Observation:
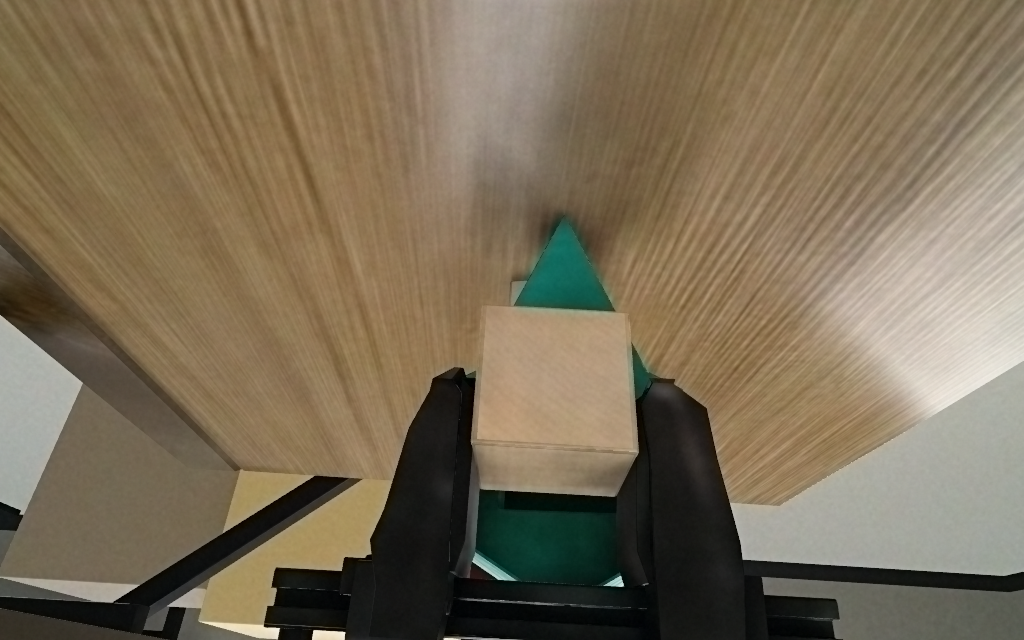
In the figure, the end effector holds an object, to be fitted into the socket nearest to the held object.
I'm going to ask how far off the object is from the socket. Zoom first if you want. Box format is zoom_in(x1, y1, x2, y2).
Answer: zoom_in(370, 310, 660, 600)
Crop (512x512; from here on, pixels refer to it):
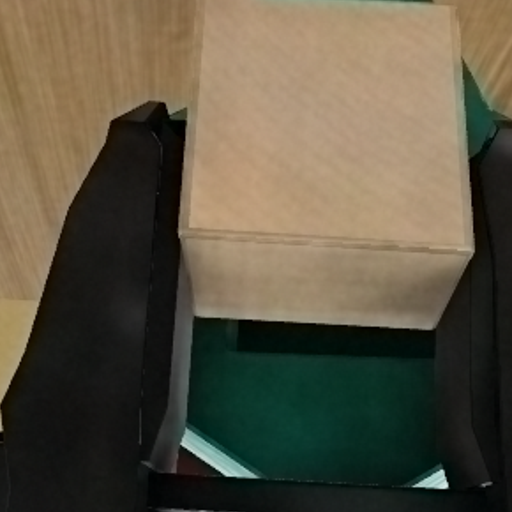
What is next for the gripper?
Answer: Swing the object's back end 4 degrees left, pivoting on its leading end. Shift the object 3.2 mm right and 1.6 mm away from the camera. Then push it straight in.
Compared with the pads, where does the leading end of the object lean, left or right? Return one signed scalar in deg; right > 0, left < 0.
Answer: -1
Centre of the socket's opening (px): (339, 250)
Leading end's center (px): (315, 212)
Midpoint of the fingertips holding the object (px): (322, 143)
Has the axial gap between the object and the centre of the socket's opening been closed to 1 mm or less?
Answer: No
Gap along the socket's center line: 19.0 mm
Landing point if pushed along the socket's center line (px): (317, 260)
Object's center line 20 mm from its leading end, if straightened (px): (313, 149)
